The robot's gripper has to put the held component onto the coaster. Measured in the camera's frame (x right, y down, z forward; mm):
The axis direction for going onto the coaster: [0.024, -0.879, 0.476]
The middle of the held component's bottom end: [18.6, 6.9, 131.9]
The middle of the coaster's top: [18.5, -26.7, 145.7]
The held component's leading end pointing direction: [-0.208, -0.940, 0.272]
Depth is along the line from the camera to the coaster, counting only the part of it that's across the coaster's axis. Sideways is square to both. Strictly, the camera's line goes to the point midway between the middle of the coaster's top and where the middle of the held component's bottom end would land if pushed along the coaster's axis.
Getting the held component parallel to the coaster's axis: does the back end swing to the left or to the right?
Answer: left
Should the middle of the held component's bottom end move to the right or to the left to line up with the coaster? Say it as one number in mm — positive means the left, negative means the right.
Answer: 0.3
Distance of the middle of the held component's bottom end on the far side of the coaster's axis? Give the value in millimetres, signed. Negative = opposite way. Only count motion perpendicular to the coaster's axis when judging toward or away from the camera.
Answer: 3.9
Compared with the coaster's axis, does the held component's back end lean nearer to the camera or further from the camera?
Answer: further
